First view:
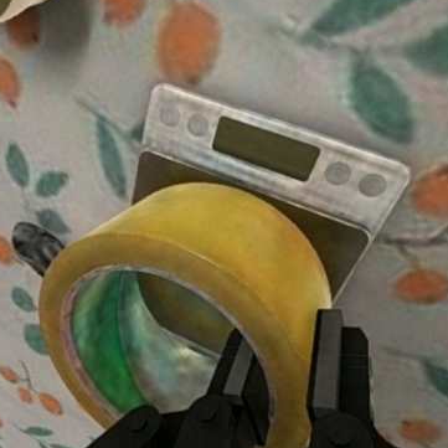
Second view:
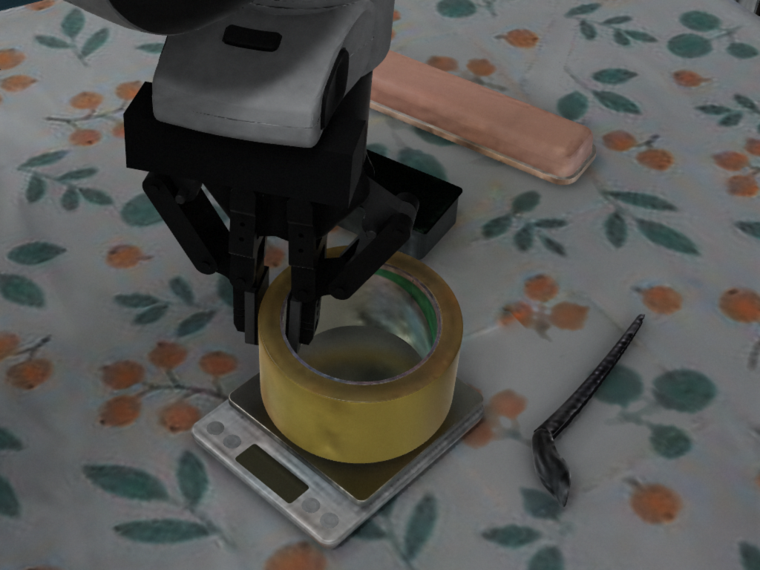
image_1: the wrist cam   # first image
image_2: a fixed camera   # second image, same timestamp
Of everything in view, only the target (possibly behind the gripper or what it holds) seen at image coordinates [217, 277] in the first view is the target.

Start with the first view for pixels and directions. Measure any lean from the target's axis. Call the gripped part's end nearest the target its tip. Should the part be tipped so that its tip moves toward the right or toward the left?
Its tip should move toward the left.
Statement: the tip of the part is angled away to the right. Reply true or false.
true
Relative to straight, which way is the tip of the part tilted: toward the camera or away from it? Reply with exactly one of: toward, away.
away
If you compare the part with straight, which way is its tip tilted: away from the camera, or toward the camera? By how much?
Away from the camera, 2 degrees
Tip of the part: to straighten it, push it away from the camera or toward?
Toward
